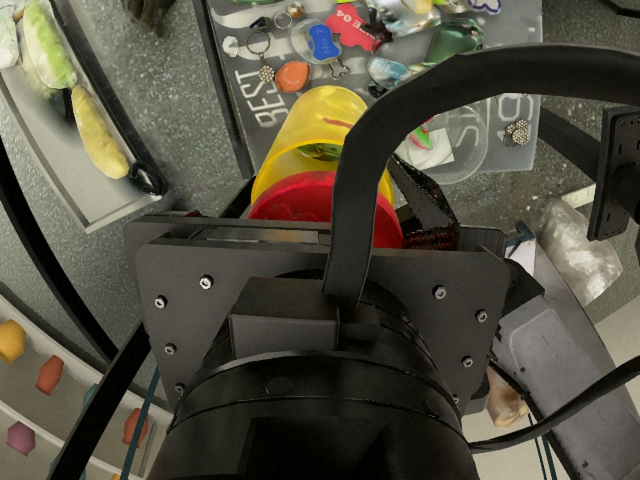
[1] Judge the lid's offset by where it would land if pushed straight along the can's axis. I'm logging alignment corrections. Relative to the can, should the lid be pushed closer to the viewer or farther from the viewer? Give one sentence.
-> It should be pushed closer to the viewer.
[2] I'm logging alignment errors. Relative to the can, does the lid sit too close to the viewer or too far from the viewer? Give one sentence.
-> It sits too far from the viewer.
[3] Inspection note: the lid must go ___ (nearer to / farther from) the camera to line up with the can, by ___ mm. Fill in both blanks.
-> Nearer to, 13.3 mm
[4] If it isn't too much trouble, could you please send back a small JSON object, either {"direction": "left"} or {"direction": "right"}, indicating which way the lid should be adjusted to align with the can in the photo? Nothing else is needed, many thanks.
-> {"direction": "left"}
